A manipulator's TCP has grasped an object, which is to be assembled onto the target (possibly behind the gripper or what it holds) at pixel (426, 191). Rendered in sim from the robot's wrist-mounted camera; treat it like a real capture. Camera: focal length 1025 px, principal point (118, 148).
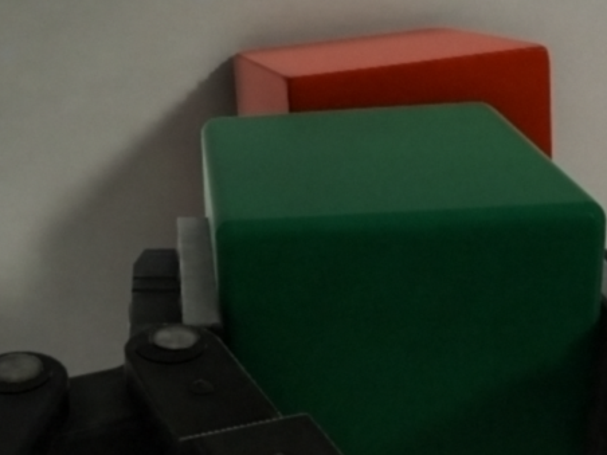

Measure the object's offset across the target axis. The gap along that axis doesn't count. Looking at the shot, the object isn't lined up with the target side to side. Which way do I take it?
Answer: Right
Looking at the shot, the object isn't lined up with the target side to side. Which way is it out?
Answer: Left
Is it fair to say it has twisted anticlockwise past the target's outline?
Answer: No
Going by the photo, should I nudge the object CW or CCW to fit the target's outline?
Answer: Nudge it 2° CCW.
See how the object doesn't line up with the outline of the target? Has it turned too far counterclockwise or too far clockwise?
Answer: clockwise
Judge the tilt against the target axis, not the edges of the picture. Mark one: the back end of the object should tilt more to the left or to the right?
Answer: right
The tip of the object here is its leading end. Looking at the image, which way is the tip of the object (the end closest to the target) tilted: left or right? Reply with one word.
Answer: right
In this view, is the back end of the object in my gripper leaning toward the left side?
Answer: Yes
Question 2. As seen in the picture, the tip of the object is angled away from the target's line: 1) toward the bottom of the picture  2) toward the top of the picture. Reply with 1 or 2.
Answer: 2
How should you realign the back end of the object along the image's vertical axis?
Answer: Tilt it up
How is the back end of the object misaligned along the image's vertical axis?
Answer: Tilted down
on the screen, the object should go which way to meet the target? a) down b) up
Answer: b
